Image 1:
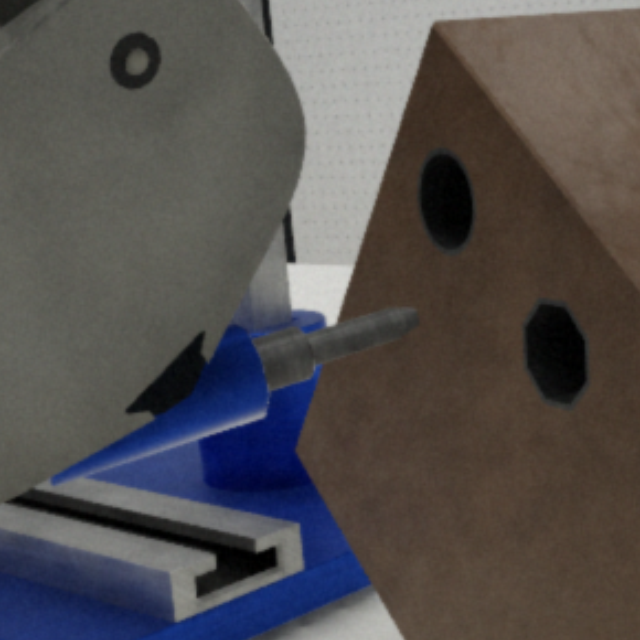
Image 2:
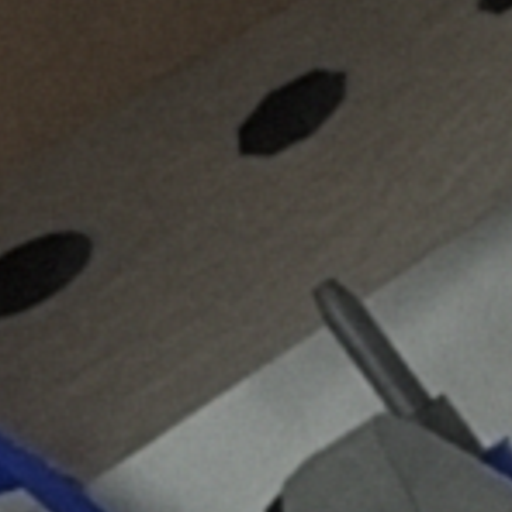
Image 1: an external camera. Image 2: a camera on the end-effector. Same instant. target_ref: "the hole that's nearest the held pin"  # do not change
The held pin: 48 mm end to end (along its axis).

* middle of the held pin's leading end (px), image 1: (414, 317)
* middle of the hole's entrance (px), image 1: (555, 354)
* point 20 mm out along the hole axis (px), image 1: (422, 381)
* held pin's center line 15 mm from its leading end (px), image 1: (303, 351)
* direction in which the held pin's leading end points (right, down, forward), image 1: [0.87, -0.31, 0.40]
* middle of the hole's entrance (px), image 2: (292, 114)
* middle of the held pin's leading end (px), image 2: (322, 284)
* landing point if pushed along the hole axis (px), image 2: (218, 147)
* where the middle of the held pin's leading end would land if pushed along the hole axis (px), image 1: (528, 296)

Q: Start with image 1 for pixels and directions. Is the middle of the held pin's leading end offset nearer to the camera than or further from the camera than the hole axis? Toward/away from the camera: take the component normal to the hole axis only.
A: further

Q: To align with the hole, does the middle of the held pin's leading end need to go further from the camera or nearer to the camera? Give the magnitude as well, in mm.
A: nearer, 3.5 mm

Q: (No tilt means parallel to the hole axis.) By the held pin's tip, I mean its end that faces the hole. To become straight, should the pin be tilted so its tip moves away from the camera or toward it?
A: It should be tilted so its tip moves away from the camera.

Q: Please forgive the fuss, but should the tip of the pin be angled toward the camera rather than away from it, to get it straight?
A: No

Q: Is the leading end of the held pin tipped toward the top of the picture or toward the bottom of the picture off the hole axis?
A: up
